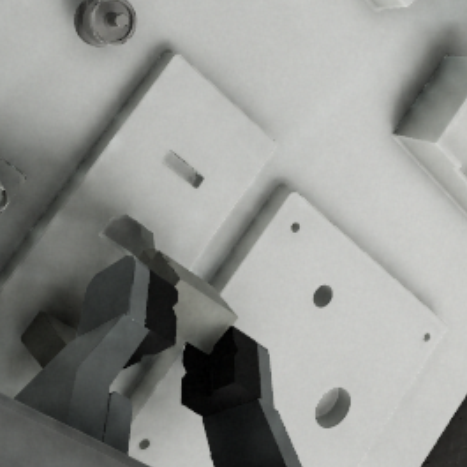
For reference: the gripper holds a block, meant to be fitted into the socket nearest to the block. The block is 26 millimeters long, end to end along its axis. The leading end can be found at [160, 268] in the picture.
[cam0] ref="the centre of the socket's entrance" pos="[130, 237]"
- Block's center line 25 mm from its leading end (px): [193, 315]
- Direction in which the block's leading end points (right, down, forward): [-0.31, -0.25, 0.92]
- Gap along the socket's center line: 15 mm
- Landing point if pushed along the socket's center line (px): [141, 250]
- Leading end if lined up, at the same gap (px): [149, 255]

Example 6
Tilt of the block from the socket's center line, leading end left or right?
Right

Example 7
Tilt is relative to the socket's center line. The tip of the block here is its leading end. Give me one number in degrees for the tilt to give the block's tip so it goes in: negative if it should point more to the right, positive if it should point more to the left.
+4°

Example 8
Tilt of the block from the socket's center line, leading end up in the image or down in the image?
Up

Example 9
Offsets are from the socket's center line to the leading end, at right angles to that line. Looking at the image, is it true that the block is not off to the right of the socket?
No

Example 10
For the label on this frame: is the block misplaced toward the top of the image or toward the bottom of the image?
Bottom

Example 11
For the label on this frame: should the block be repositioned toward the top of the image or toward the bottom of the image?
Top
